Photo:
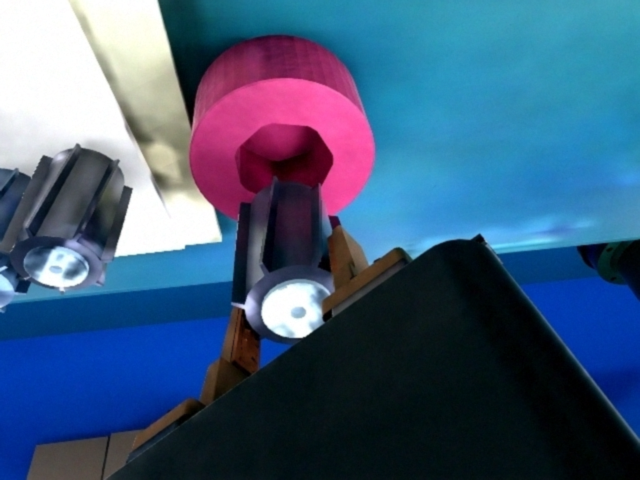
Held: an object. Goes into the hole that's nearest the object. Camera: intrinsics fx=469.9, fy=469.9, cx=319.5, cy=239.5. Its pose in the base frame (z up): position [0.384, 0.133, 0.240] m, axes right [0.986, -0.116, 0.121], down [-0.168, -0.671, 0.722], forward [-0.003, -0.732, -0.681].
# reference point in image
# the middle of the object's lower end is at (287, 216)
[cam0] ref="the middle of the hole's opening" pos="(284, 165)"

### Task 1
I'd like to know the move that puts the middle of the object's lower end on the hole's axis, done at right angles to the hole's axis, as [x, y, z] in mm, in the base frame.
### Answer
[2.4, 13.1, 0.0]

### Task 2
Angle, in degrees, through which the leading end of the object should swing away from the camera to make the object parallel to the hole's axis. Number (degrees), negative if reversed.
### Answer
-13

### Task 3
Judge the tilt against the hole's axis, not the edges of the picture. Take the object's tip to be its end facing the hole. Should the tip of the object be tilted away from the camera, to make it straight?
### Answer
No

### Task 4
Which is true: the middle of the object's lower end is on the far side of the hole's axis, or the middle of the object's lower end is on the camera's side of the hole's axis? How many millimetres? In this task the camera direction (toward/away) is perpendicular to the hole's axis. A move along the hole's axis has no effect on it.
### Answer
13.3 mm to the far side

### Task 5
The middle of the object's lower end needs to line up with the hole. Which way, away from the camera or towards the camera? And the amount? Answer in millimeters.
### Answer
13.3 mm towards

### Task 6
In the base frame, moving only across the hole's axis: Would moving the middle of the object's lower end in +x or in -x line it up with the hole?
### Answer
+x

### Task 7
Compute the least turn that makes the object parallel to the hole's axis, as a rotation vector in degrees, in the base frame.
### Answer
[13, -1, 0]

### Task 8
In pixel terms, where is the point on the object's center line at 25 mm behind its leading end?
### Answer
(290, 245)

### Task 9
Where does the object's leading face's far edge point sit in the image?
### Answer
(291, 249)

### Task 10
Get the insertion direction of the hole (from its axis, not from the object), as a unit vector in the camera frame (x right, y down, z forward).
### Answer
[-0.12, -0.72, 0.68]

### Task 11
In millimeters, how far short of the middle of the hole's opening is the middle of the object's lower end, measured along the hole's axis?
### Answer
24.6 mm

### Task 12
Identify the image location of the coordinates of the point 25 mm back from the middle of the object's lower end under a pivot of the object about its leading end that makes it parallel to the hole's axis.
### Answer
(291, 254)

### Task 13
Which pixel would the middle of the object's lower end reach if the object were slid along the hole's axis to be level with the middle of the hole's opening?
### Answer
(284, 185)

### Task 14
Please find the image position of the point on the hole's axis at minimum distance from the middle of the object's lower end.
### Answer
(287, 196)
